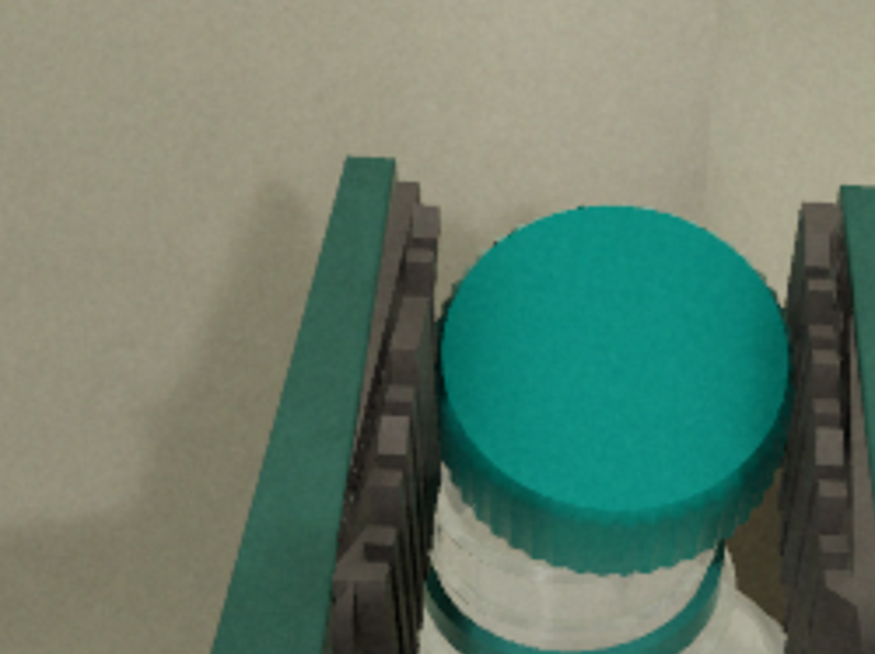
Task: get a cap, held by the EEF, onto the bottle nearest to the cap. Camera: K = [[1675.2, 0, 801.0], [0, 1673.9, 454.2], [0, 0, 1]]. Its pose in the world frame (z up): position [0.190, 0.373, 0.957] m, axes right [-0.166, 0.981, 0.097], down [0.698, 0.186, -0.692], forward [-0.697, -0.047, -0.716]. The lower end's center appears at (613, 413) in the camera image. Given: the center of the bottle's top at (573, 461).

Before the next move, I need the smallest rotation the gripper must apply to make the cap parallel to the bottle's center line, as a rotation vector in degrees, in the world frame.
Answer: [5, -19, 0]

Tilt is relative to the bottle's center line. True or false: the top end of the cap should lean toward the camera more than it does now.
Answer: False

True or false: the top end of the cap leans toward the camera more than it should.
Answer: True

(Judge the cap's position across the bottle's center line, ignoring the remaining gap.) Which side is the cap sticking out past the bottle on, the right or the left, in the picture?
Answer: right

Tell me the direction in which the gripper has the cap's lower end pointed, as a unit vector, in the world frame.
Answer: [-0.32, -0.09, -0.94]

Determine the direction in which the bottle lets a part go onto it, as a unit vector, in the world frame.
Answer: [0.00, 0.00, -1.00]
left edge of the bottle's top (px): (419, 460)
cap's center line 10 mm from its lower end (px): (616, 362)
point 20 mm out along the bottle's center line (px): (572, 300)
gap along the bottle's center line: 6.4 mm
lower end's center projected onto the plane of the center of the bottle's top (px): (612, 461)
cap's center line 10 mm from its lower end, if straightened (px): (615, 331)
